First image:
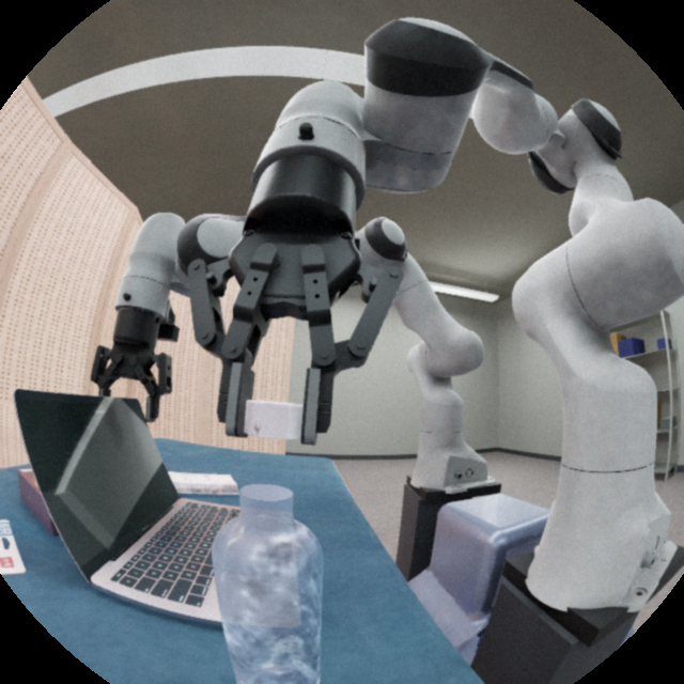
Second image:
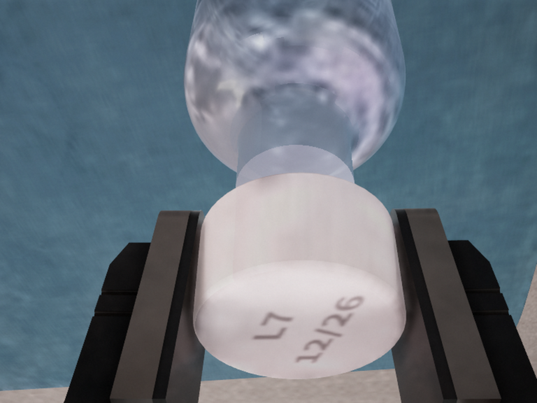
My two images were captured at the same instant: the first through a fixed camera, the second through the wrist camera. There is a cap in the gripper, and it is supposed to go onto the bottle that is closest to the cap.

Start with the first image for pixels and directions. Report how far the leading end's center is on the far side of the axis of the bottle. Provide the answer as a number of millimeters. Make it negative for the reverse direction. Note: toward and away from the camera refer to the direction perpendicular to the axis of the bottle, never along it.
+15.4

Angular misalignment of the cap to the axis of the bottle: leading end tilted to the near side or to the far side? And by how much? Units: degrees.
Far side, 1 deg

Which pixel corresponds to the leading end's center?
(274, 434)

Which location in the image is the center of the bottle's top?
(266, 491)

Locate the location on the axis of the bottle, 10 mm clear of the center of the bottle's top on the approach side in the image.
(267, 472)

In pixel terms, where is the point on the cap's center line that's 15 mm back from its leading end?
(276, 406)

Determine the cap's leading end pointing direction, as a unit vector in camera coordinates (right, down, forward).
[-0.07, 0.98, -0.20]

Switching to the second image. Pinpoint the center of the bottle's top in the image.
(295, 190)

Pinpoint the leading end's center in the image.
(296, 240)

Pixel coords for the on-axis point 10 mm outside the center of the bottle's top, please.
(296, 224)

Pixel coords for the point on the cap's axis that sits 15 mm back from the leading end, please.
(299, 317)

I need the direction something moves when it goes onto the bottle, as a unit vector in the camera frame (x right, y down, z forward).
[0.01, -0.72, 0.69]

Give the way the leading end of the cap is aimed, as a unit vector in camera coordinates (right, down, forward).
[0.00, -0.73, 0.68]

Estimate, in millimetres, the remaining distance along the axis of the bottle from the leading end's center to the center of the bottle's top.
27.3 mm

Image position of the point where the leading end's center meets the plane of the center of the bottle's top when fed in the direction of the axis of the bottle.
(294, 135)

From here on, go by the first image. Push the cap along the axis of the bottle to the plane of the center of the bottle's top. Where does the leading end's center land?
(272, 483)

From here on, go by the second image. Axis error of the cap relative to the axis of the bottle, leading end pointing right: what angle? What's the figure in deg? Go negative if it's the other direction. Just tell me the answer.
-1
